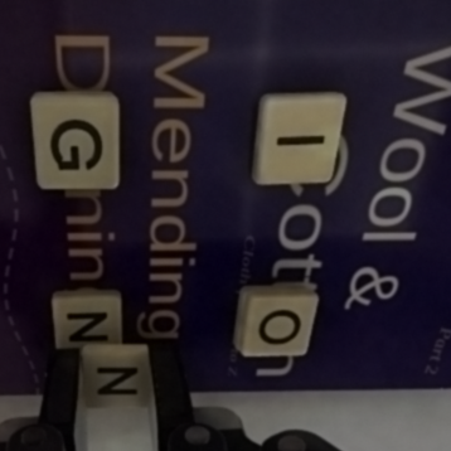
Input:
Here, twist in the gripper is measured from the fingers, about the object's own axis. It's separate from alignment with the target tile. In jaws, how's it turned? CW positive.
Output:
+3°
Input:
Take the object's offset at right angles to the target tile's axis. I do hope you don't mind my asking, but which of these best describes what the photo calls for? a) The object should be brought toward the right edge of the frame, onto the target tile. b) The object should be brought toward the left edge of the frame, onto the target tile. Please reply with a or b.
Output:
b
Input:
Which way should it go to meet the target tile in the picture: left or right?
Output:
Left
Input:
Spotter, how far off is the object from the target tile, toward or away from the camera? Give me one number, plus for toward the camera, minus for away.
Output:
-11 mm
